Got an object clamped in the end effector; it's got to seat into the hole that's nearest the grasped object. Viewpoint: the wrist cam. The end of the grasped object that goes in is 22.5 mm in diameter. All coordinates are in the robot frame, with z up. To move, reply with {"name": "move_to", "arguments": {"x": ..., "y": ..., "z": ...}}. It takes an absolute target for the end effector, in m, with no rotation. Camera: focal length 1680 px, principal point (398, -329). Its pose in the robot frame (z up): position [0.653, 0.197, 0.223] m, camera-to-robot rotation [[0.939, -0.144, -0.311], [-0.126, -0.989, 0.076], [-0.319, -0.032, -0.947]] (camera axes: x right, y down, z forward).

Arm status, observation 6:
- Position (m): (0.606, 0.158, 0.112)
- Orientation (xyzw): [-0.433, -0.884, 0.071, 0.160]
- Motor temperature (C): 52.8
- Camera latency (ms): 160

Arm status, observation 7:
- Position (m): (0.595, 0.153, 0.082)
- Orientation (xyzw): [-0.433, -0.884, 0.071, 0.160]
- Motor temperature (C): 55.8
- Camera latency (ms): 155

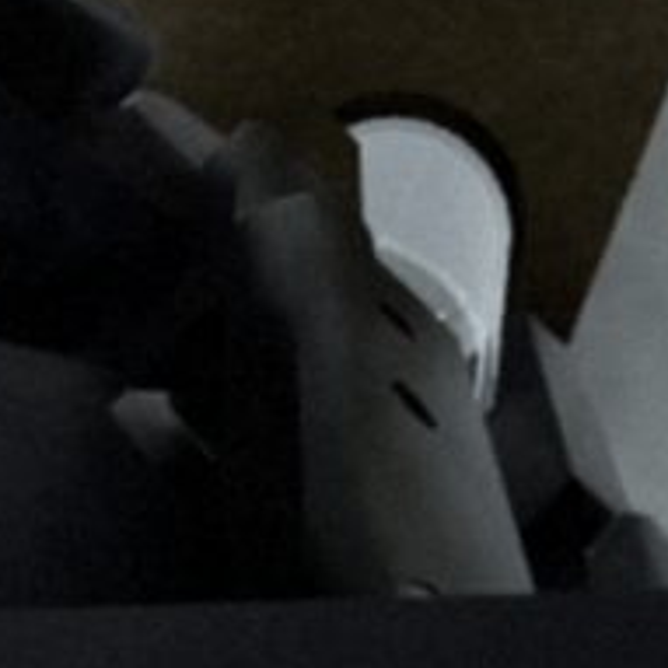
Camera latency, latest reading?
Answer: 155 ms
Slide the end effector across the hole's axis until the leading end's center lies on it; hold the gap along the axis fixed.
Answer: {"name": "move_to", "arguments": {"x": 0.595, "y": 0.153, "z": 0.082}}
